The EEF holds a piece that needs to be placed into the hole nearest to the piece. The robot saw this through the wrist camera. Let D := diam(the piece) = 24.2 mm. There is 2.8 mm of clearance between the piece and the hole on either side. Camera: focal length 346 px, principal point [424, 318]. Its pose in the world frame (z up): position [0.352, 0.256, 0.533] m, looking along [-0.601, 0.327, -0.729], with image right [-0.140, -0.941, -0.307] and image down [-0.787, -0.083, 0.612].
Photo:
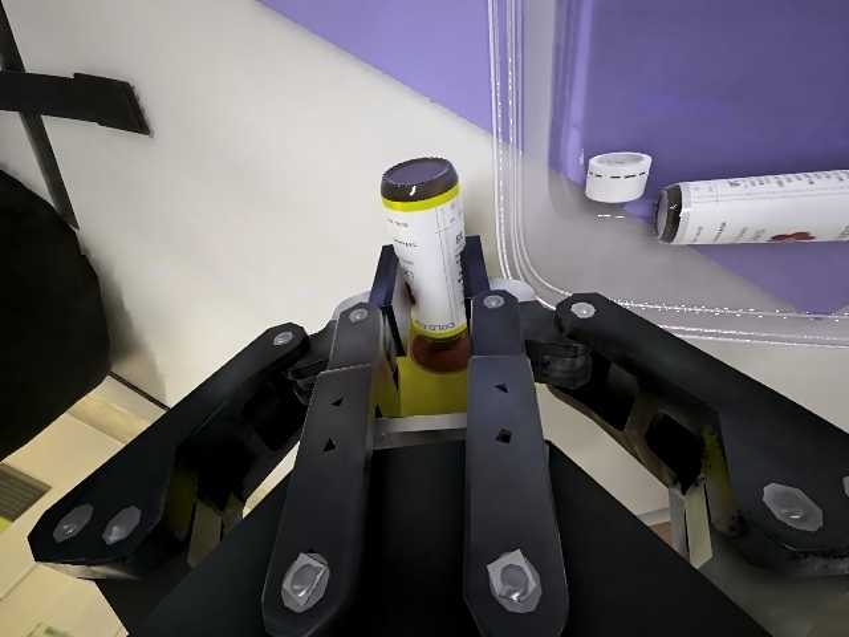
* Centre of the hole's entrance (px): [446, 346]
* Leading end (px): [445, 334]
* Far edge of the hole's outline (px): [443, 324]
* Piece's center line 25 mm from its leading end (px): [437, 289]
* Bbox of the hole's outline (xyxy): [412, 324, 482, 371]
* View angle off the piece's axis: 44°
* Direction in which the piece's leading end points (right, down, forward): [0.16, 0.72, 0.68]
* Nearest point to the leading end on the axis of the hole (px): [446, 340]
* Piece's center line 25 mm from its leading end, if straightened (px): [438, 285]
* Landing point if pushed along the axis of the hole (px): [446, 340]
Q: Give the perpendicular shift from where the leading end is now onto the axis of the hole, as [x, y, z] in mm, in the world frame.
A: [0.0, -1.3, 3.8]
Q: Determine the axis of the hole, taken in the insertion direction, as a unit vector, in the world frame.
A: [-1.00, 0.00, 0.00]
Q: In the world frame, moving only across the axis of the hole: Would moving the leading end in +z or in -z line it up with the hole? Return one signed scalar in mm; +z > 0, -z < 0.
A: 3.8
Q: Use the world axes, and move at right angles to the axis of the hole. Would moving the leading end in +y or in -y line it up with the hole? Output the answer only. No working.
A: -y
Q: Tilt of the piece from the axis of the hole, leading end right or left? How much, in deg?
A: Right, 2°
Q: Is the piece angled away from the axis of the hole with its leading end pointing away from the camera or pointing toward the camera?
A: Away
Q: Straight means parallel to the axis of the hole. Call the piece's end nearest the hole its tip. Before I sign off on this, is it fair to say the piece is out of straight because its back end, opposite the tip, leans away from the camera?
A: No
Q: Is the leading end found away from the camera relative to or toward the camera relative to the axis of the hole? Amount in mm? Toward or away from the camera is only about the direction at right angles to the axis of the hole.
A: Away, 4.0 mm
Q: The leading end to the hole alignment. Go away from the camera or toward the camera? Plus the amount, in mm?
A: Toward, 4.0 mm
